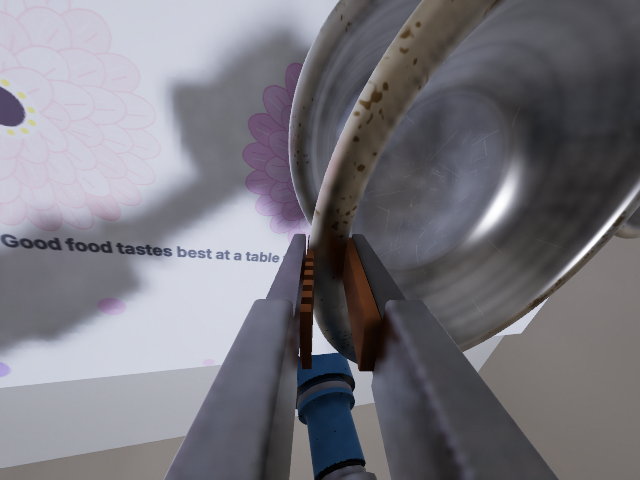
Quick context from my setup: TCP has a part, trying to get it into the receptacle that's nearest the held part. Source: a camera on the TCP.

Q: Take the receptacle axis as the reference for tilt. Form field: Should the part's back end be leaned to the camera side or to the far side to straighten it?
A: The back end should be leaned 7° to the camera side.
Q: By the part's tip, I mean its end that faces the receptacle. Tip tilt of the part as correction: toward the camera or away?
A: As correction, the tip should be tilted 7° away from the camera.
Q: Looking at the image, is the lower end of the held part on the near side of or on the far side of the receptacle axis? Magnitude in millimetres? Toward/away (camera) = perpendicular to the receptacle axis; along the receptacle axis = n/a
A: 2 mm to the near side
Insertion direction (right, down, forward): [-0.21, -0.45, 0.87]
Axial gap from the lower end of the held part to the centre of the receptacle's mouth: 15 mm
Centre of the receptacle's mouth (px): (433, 153)
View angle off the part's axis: 49°
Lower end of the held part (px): (429, 196)
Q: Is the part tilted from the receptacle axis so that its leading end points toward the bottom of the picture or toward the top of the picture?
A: Up
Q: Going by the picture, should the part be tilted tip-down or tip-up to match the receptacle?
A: tip-down
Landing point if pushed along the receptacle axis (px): (414, 191)
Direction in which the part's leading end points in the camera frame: [-0.31, -0.49, 0.81]
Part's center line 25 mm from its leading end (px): (463, 212)
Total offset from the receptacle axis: 26 mm
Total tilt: 7°
